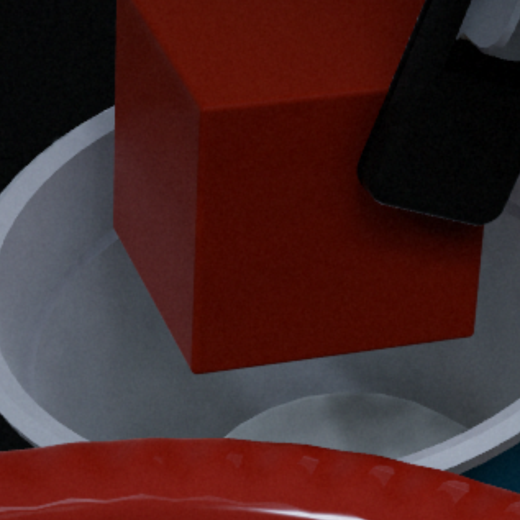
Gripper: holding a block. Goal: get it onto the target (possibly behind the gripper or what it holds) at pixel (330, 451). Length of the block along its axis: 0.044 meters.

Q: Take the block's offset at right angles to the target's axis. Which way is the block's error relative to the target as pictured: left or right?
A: Left
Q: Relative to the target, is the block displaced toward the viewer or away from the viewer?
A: Away from the viewer
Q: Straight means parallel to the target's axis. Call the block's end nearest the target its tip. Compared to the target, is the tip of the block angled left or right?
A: Left.
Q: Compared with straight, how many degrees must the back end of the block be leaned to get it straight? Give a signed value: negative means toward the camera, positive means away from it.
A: -9°
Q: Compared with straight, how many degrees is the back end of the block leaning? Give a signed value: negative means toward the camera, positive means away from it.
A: +9°
